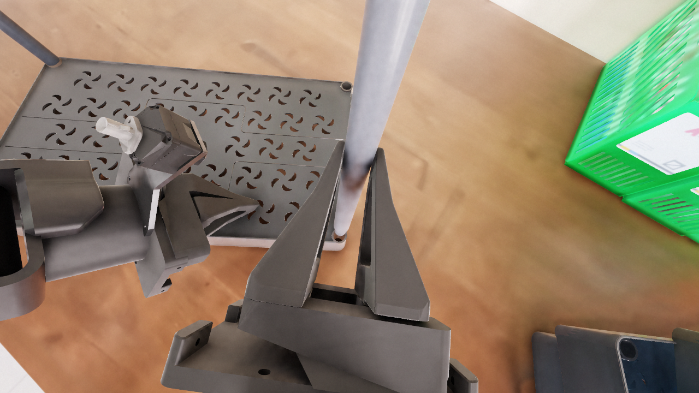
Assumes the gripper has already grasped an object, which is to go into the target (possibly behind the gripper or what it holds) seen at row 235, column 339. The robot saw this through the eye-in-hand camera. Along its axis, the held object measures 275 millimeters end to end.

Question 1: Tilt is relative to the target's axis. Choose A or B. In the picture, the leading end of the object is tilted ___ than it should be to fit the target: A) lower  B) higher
A

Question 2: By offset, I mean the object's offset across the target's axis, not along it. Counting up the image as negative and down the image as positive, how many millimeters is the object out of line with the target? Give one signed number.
-5.4 mm

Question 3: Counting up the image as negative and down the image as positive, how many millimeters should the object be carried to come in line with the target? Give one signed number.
+5.4 mm

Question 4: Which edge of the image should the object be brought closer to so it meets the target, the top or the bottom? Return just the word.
bottom
